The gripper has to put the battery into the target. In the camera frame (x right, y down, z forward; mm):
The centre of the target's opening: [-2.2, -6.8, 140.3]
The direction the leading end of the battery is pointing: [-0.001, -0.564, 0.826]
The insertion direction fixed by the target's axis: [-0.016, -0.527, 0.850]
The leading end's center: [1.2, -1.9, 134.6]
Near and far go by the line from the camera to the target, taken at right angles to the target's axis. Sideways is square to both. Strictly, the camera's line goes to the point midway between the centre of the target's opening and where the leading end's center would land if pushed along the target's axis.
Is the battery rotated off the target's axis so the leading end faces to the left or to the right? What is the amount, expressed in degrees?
0.9° right
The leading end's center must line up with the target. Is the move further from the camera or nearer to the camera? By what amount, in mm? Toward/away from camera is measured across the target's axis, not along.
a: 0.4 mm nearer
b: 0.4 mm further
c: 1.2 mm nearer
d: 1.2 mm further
c
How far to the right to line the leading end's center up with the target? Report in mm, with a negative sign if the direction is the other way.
-3.2
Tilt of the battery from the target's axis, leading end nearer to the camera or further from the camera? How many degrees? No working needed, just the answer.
2.5° nearer
